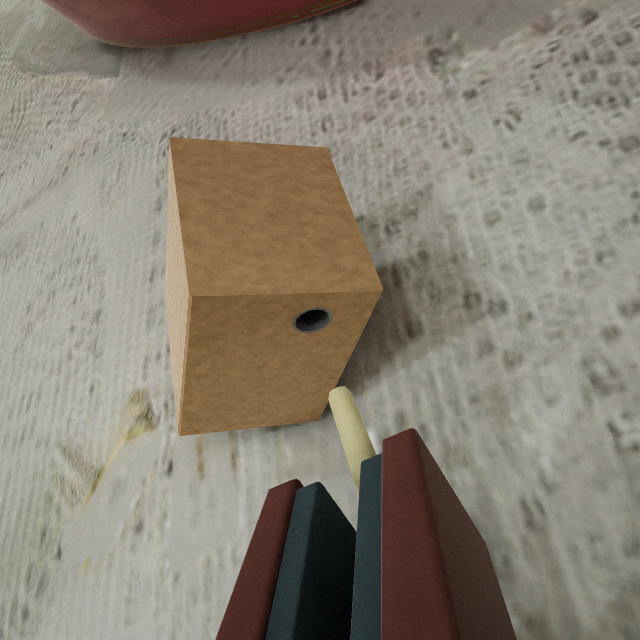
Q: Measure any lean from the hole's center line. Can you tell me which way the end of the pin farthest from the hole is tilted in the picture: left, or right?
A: Right

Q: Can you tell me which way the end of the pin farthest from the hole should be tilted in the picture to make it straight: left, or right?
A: Left

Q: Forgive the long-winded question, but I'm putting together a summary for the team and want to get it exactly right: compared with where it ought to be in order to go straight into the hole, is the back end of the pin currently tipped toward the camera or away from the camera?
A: Away

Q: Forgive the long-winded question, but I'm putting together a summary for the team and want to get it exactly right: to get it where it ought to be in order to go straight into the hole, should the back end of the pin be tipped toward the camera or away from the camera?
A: Toward

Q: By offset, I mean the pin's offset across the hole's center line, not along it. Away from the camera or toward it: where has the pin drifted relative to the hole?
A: Toward it

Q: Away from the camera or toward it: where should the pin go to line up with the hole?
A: Away from it

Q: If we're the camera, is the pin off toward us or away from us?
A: toward us

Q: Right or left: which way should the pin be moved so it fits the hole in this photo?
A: left

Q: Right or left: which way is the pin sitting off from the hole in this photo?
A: right
